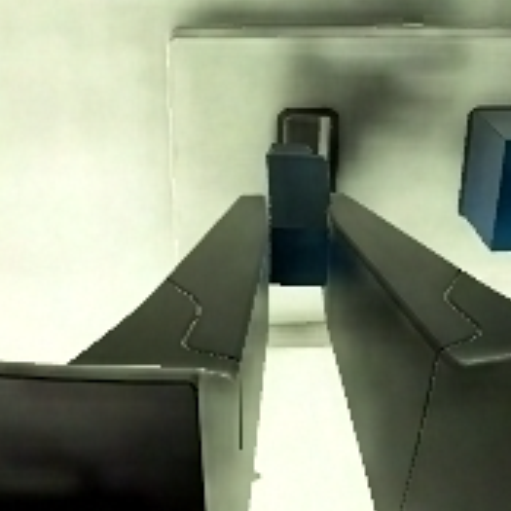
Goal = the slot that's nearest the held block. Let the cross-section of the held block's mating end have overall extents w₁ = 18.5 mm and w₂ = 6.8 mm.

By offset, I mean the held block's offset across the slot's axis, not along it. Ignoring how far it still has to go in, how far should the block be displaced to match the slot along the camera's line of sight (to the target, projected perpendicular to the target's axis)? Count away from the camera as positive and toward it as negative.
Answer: -2.5 mm
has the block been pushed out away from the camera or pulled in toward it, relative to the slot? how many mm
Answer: pushed out away from the camera, 2.5 mm
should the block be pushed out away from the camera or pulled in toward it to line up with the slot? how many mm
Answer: pulled in toward the camera, 2.5 mm
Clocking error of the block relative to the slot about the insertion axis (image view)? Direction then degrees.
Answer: CW 3 deg
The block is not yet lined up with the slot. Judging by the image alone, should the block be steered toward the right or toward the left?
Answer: Toward the right
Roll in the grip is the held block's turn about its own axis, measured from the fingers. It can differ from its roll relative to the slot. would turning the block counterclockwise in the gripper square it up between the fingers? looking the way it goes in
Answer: yes
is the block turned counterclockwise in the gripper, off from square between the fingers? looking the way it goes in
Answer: no
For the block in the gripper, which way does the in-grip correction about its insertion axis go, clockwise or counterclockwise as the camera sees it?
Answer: counterclockwise
